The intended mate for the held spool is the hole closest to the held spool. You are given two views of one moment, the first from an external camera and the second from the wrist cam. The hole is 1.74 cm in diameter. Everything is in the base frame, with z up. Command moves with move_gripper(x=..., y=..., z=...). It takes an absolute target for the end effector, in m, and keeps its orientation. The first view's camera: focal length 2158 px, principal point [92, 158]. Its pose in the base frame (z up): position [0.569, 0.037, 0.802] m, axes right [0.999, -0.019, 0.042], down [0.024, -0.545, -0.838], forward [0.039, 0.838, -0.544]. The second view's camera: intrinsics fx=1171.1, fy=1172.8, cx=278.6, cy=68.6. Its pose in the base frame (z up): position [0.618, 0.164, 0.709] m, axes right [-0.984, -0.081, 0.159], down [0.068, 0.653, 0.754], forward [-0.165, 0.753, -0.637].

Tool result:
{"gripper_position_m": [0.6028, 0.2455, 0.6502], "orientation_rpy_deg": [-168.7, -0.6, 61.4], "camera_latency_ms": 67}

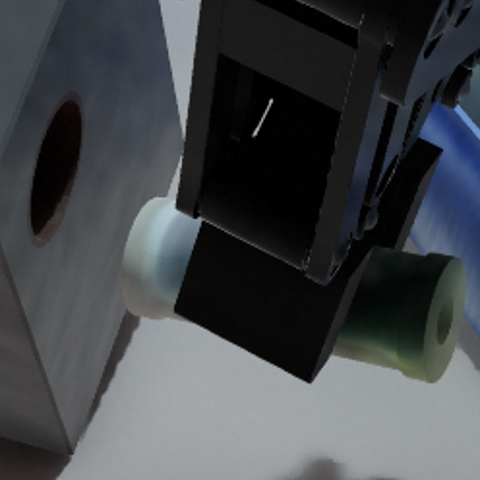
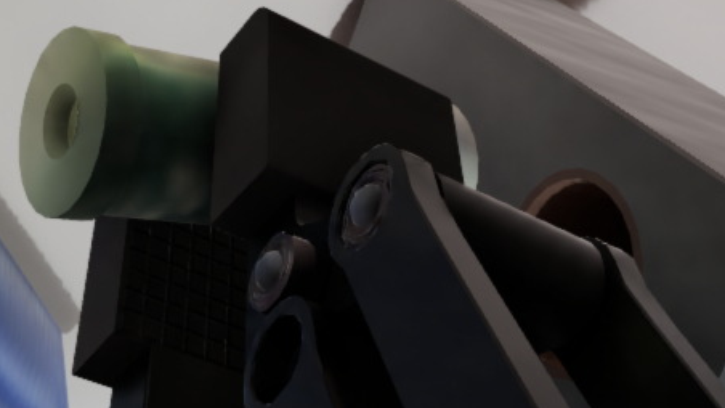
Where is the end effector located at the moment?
[0.6028, 0.2455, 0.6502]

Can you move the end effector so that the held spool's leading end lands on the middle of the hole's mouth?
move_gripper(x=0.5911, y=0.2476, z=0.6613)

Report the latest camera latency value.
67 ms
